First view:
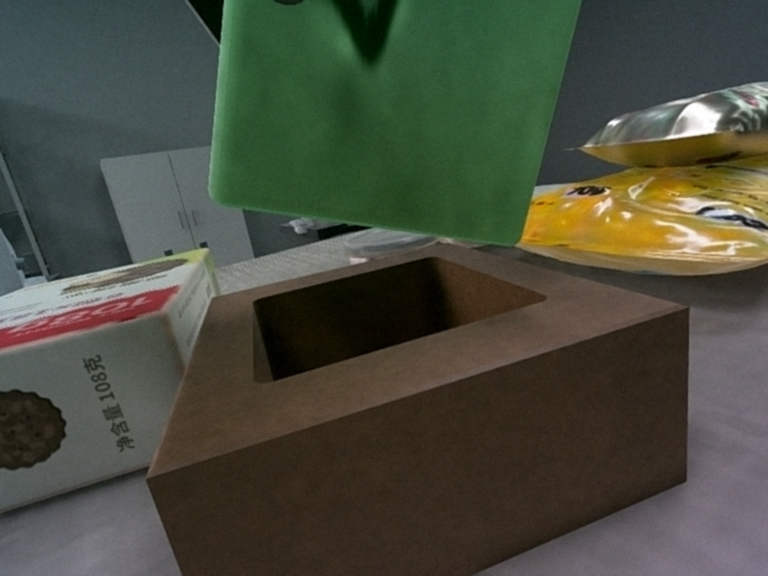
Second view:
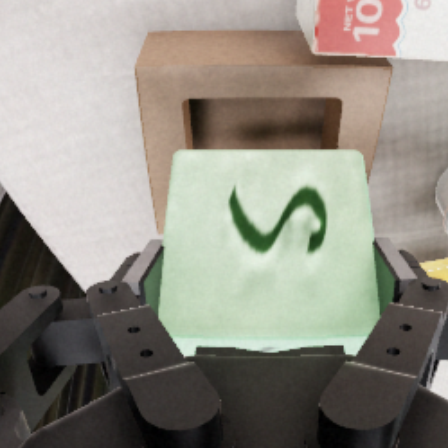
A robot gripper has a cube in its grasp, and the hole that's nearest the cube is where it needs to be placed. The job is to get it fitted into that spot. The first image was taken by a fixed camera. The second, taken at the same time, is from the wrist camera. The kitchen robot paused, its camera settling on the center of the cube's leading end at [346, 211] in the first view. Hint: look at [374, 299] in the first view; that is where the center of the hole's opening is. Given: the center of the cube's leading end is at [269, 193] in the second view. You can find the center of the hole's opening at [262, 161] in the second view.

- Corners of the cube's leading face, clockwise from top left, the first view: [215, 182], [408, 213], [527, 250], [208, 205]
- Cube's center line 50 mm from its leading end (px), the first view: [377, 11]
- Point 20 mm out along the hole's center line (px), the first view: [361, 232]
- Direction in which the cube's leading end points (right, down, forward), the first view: [-0.18, 0.96, 0.23]
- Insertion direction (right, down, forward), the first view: [0.17, 0.95, 0.26]
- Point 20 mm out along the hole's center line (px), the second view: [266, 188]
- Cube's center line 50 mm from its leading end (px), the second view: [269, 306]
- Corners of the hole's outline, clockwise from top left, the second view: [182, 98], [346, 97], [327, 211], [191, 215]
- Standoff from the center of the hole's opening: 26.7 mm
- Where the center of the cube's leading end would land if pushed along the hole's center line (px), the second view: [263, 156]
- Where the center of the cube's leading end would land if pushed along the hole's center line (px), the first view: [363, 301]

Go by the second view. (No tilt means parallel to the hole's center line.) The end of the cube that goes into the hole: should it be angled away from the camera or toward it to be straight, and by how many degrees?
Away from the camera, 19.0°

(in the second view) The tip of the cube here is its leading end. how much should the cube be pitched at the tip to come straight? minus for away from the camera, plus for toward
-19.0°

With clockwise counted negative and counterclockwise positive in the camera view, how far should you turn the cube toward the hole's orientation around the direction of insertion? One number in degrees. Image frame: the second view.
-2.8°

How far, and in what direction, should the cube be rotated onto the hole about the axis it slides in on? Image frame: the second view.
2.8 degrees clockwise

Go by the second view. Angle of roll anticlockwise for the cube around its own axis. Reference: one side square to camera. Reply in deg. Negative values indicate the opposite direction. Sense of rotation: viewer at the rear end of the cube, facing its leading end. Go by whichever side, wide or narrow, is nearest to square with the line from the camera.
-1.4

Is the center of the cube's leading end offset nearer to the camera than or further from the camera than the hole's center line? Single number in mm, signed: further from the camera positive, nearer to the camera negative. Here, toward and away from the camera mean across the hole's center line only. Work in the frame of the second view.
-3.1

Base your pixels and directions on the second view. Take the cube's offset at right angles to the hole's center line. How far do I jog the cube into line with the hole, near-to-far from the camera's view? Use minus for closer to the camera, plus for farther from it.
+3.1 mm

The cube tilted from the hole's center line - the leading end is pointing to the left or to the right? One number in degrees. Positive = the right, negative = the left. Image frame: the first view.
-20.1
